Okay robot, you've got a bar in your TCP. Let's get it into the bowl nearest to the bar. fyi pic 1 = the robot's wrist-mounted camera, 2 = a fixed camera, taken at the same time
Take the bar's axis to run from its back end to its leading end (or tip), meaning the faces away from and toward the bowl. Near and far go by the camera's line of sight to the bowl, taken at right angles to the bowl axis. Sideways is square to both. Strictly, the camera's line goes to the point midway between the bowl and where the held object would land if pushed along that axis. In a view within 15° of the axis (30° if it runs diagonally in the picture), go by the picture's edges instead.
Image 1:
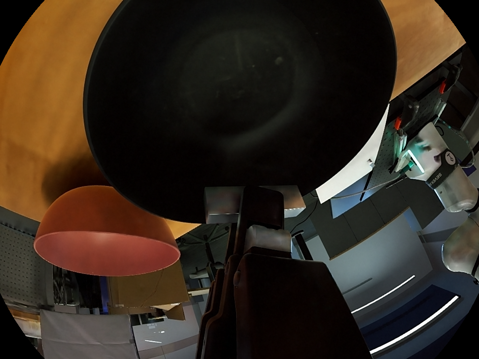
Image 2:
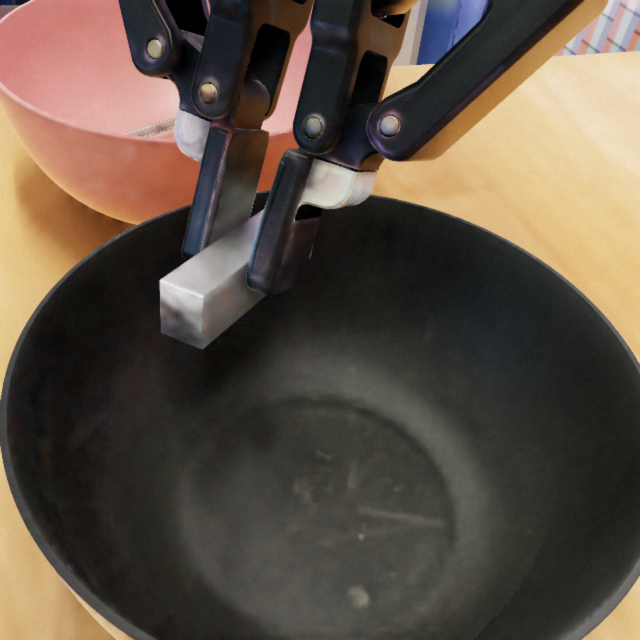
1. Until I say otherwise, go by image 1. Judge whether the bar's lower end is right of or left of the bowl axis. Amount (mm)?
Left, 27.2 mm

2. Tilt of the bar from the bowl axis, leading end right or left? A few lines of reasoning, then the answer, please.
Leading end at [252, 191]
10 mm back along its center line: [256, 206]
If it were straight, that would be at [258, 205]
The difference has a component of 2.3 px left
At about 1.74 px/mm, that's 2.3 / 1.74 = 1.3 mm
Its back end leans asin(1.3 / 10) = 7° that way, so its leading end points right
=> Right

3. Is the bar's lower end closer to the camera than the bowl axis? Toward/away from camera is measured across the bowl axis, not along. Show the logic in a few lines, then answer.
Image 1: leading end at [252, 191], bowl at [282, 141]
Image 2: leading end at [242, 292], bowl at [341, 367]
Let g be the gap along the axis, d the offset away from image 1's camera, and s the offset to the right in image 1
s ≈ -27.2 mm
In image 1 it looks 14.2 mm out along the axis: 0.8 g + 0.59 d + 0.11 s = 14.2
In image 2 it looks -30.8 mm across the axis (right is positive): -0.96 d + 0.29 s = -30.8
Solving: g = 3.9 mm, d = 23.9 mm
=> No
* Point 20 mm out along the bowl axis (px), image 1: [303, 172]
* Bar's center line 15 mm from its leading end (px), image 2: [245, 245]
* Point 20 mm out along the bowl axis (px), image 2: [350, 311]
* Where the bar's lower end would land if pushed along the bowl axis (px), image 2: [242, 302]
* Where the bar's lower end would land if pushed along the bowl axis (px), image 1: [250, 186]
